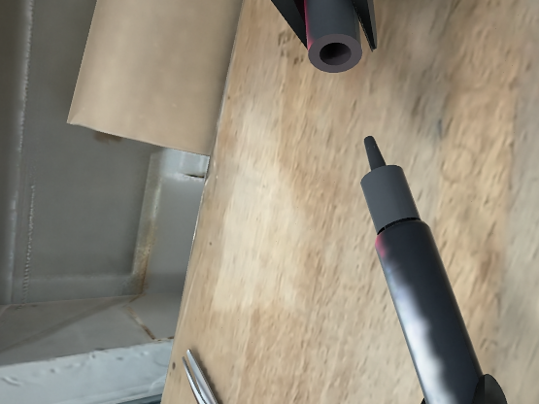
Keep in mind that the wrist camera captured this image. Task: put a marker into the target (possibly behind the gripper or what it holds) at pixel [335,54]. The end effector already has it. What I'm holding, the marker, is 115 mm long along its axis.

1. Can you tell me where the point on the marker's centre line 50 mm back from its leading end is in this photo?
[428, 313]

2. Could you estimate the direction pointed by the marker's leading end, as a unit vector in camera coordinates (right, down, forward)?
[-0.28, -0.91, 0.31]

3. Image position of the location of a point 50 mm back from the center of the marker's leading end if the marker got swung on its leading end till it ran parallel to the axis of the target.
[388, 321]

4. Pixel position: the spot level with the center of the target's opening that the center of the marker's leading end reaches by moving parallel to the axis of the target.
[359, 56]

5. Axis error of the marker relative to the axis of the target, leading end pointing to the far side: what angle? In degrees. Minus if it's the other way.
1

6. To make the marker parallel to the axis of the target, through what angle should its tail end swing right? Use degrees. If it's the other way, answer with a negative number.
-11

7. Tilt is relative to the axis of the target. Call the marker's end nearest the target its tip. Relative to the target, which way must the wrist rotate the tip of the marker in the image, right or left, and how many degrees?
Right, 11 degrees

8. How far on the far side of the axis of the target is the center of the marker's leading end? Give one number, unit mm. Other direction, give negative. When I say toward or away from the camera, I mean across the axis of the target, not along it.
1.7

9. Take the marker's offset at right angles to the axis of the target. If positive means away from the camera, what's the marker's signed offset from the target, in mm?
+1.7 mm
